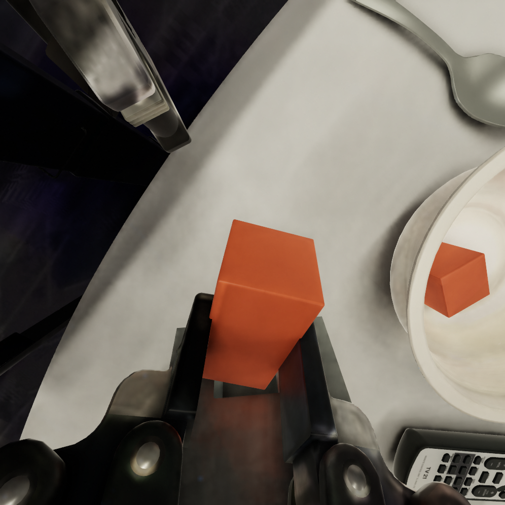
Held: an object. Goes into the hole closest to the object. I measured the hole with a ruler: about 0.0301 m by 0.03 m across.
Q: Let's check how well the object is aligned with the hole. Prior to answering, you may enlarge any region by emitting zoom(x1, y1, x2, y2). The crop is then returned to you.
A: zoom(130, 200, 350, 420)
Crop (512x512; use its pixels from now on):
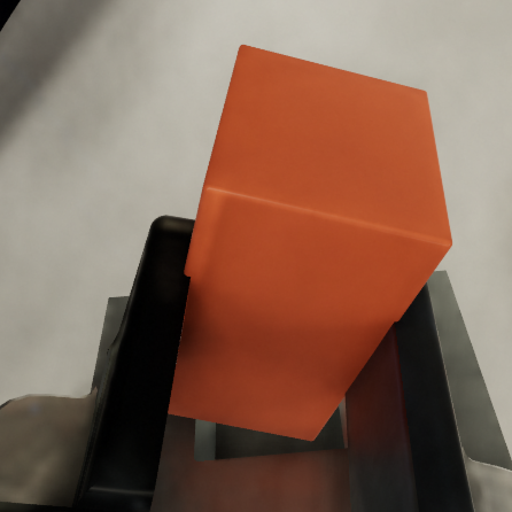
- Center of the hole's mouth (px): [272, 374]
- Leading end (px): [245, 349]
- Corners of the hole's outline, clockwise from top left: [200, 314], [336, 303], [359, 446], [193, 461]
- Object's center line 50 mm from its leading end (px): [315, 179]
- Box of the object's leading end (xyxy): [152, 271, 320, 443]
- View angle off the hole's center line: 27.9°
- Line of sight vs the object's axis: 28.8°
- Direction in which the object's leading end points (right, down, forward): [-0.24, 0.73, 0.64]
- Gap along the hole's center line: 7 mm
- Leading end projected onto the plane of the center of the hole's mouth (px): [248, 368]

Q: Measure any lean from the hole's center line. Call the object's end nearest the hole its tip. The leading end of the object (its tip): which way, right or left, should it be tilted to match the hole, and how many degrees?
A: Right, 15.4°

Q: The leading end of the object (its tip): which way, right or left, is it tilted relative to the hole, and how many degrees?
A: Left, 15.4°

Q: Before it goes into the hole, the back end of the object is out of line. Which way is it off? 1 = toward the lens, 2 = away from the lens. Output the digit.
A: 1

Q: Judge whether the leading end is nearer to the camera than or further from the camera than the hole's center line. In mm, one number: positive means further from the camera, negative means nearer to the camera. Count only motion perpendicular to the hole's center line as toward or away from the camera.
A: 2

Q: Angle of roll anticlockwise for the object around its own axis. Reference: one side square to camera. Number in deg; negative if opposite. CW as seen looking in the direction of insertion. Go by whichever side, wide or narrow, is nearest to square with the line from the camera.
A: 13.4

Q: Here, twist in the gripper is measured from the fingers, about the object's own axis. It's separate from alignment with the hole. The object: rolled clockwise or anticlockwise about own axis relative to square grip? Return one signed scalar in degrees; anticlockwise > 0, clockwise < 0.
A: -2.6

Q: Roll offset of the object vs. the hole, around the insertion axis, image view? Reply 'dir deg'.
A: cw 8.6

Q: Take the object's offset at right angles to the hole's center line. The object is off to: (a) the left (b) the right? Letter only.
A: a
